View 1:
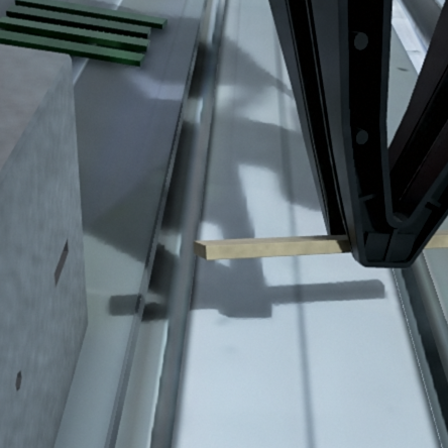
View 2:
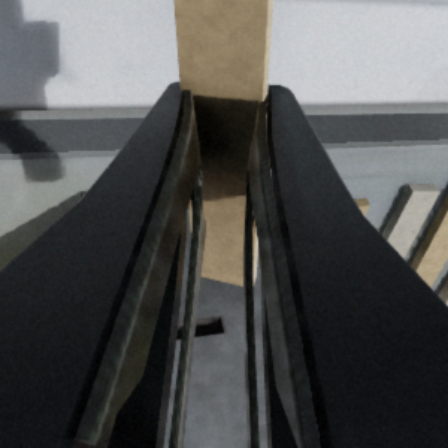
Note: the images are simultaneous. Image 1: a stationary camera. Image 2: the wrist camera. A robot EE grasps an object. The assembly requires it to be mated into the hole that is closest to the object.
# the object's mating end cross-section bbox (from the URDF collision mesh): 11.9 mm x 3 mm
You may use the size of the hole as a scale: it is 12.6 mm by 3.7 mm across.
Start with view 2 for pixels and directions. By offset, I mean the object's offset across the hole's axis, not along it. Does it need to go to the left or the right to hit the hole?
left

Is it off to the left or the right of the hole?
right

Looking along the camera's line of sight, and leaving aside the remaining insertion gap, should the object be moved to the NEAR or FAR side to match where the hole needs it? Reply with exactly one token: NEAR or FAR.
FAR

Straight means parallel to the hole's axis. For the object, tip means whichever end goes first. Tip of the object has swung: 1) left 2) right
2

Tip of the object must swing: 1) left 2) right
1

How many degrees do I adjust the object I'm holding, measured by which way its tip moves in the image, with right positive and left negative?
-11°

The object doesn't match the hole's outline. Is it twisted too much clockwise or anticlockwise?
clockwise

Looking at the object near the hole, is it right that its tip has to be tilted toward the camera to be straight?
Yes

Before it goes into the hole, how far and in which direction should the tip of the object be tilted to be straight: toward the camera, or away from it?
8° toward the camera

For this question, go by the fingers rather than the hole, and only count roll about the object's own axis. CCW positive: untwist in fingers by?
+14°

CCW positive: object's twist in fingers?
-14°

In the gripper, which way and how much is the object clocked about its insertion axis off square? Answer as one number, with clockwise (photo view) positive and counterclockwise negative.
14°
